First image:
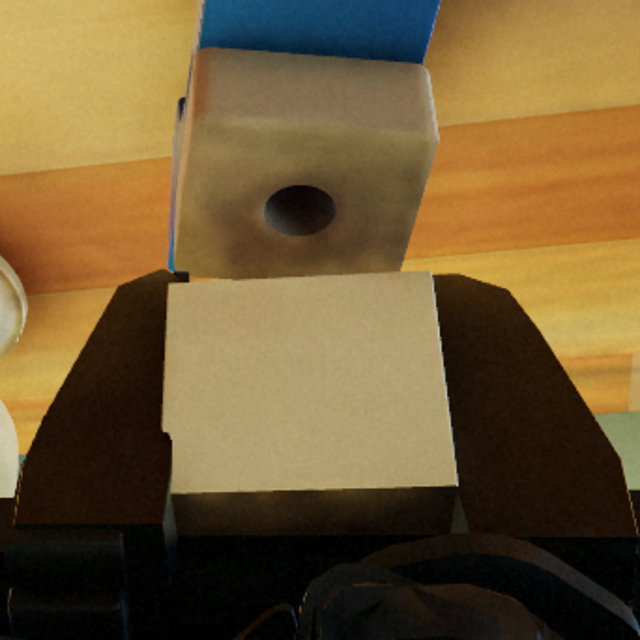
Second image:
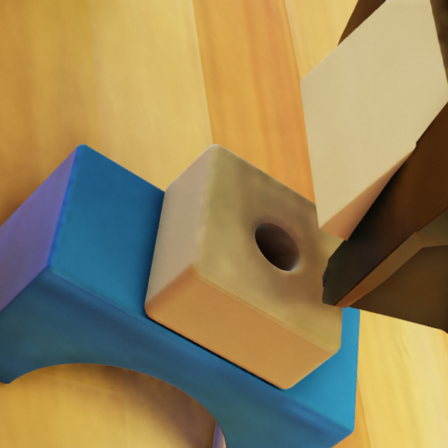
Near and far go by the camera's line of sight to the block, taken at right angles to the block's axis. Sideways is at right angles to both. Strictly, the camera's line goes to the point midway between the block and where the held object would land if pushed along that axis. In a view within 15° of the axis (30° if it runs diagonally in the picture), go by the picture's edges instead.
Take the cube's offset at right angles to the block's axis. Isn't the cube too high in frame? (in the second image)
No

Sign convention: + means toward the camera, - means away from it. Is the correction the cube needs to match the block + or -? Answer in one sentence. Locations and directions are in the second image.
The correction is +.

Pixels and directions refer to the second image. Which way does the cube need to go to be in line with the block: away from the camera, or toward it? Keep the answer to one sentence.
It needs to go toward the camera.

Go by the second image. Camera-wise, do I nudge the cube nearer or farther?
nearer

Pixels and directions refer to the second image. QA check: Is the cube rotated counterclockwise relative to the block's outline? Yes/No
Yes
